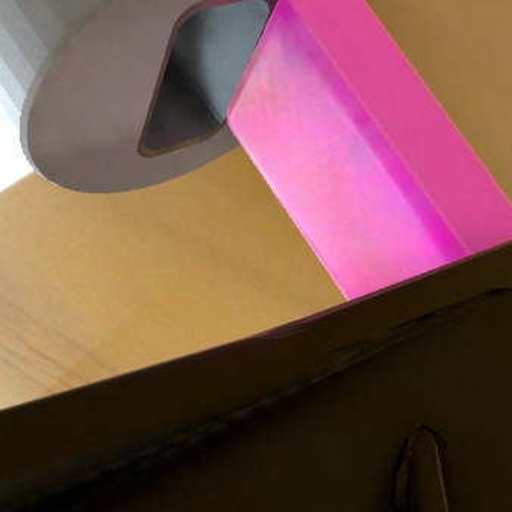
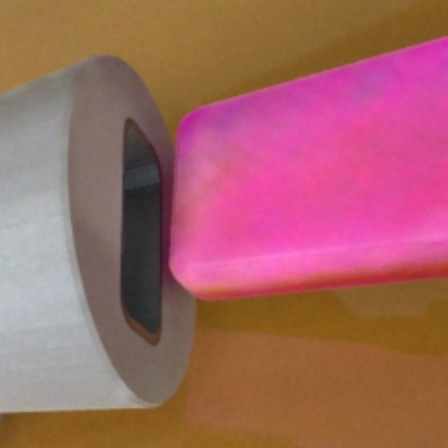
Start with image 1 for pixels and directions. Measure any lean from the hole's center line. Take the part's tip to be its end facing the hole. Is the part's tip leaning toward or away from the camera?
It's leaning toward the camera.
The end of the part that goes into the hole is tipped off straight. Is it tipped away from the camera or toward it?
toward
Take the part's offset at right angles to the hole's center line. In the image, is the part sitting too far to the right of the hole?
Yes
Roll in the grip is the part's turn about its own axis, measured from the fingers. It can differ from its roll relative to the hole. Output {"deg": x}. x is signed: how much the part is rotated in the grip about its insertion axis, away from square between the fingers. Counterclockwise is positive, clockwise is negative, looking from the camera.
{"deg": 9}
